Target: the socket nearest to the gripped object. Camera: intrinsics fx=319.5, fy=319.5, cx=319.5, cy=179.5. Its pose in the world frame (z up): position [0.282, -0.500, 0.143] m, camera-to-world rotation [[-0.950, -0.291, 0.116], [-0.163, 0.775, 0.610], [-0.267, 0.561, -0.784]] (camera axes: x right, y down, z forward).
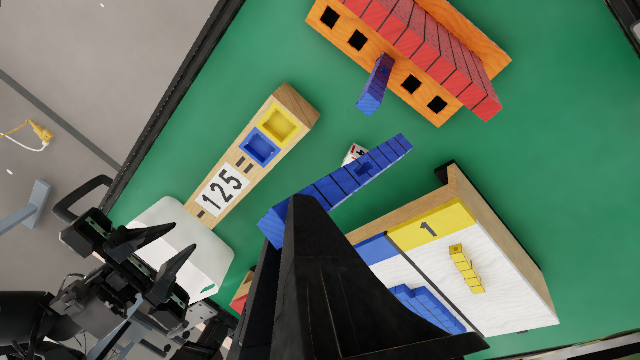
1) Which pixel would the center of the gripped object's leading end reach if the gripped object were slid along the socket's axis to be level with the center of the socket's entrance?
x=409, y=86

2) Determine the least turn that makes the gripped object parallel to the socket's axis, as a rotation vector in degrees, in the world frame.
[-8, -20, 0]

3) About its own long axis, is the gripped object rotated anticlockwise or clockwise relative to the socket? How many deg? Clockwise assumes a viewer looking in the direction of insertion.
1 deg clockwise

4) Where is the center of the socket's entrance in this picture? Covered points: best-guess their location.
x=411, y=84

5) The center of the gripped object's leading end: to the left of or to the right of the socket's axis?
Left

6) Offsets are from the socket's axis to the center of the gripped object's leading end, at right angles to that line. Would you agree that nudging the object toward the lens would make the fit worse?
No

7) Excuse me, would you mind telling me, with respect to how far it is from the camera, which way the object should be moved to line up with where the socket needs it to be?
Nearer the camera

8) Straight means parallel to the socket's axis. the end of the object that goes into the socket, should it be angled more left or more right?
left

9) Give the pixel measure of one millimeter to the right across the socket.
1.0

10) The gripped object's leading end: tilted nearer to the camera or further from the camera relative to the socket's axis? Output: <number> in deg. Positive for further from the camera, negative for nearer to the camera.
+12

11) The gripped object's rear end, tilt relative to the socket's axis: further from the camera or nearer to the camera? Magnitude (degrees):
12 deg nearer

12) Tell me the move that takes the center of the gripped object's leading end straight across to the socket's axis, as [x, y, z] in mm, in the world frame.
[-1.3, -2.4, 0.0]

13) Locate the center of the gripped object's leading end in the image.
x=400, y=145

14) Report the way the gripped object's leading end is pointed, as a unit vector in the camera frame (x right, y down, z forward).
[0.55, -0.32, 0.77]

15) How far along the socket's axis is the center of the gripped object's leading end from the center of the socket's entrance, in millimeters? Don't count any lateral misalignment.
Hard to tell from this far: about 111 to 148 mm. A closer look would settle it.
